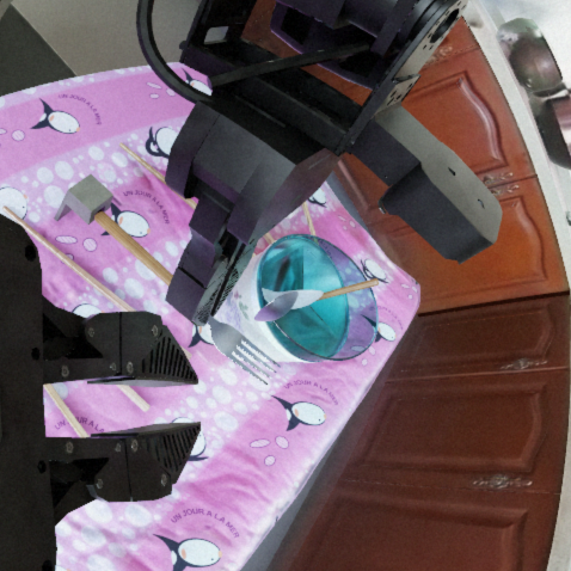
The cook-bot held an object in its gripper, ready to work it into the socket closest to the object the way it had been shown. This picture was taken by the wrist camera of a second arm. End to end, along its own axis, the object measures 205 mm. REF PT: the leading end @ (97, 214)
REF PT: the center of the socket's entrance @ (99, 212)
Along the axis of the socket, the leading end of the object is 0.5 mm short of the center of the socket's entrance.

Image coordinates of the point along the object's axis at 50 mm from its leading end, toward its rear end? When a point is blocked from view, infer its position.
(136, 250)
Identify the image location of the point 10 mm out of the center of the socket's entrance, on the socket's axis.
(107, 219)
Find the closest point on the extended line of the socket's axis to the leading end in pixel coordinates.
(99, 212)
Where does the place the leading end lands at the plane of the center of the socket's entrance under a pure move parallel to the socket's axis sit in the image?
(97, 214)
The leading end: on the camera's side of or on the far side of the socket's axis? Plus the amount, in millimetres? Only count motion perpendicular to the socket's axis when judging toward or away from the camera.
Can't tell exactly from this view: probably between 6.0 mm to the camera's side and 8.0 mm to the far side. I'd look again from closer, or from another side.
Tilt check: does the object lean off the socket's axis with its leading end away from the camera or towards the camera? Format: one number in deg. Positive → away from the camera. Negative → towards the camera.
7
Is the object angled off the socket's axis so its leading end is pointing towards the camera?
No
